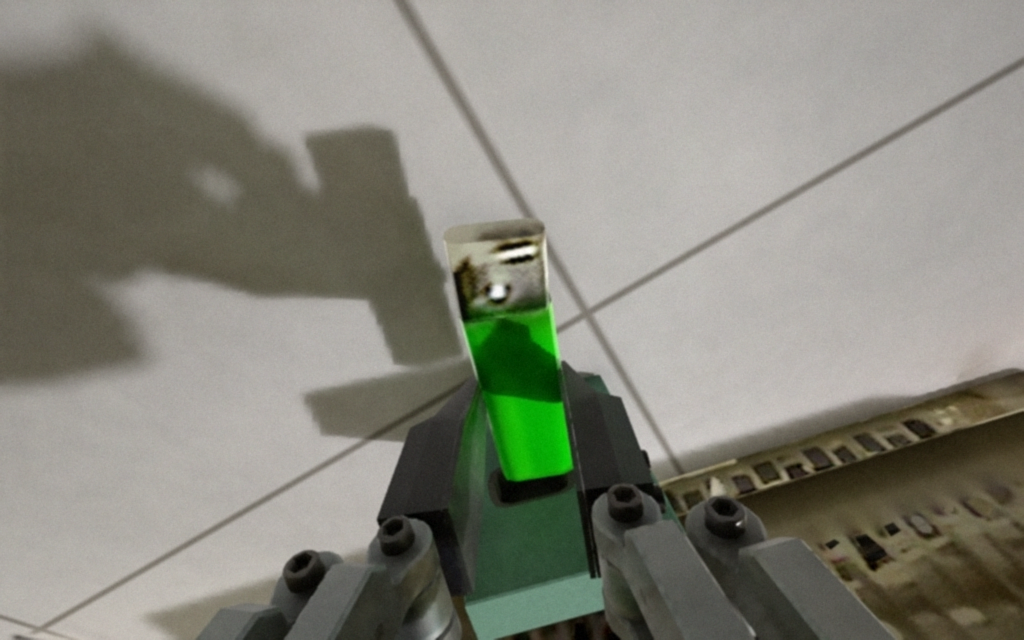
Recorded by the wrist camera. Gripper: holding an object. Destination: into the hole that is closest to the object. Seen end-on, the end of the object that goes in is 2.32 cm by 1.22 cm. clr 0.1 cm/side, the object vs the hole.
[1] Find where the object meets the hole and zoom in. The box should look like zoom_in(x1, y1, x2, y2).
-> zoom_in(360, 190, 730, 560)
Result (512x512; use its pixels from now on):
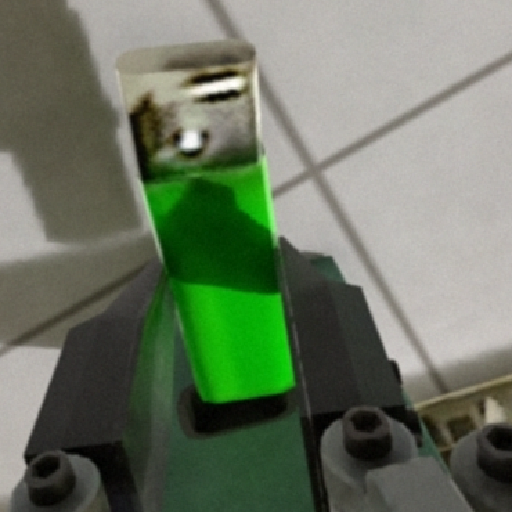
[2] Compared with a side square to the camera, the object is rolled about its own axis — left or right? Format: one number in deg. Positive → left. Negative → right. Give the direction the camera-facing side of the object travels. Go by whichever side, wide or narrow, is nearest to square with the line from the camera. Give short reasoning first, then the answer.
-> Across its leading end, its midline runs from (197, 384) to (295, 368)
Square to the camera, that would run from (197, 386) to (294, 367)
So it's rolled about 3° left
Answer: 3
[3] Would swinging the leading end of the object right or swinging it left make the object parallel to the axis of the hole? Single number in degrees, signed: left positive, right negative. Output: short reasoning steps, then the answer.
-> Leading end at (246, 376)
50 mm back along its center line: (212, 203)
If it were straight, that would be at (216, 203)
The difference has a component of 3.7 px left
At about 5.26 px/mm, that's 3.7 / 5.26 = 0.7 mm
Its tail end leans asin(0.7 / 50) = 1° that way, so its leading end points right
Answer: 1
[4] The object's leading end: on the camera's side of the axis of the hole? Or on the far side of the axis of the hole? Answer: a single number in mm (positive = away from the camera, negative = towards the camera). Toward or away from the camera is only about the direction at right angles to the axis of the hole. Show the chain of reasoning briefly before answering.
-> Leading end at (246, 376), hole at (236, 400)
Gap along the axis ≈ 12.1 mm
Pushed straight in, it lands at (251, 409)
Its miss has a component of 11.1 px towards the camera
Scale that way ≈ 3.45 px/mm
Offset = 11.1 / 3.45 = 3.2 mm
Answer: -3.2
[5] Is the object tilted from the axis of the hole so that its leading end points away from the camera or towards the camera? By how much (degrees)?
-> 0°
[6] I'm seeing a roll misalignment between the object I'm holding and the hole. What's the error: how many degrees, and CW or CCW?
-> 7° CW
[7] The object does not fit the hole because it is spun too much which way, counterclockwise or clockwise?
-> clockwise
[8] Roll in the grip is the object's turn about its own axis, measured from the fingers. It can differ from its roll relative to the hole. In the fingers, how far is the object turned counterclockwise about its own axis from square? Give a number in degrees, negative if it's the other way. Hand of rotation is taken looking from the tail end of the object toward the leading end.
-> 3
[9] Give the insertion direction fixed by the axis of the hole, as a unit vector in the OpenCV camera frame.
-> [0.14, 0.82, 0.55]
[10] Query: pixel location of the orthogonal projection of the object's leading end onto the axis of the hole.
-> (230, 368)
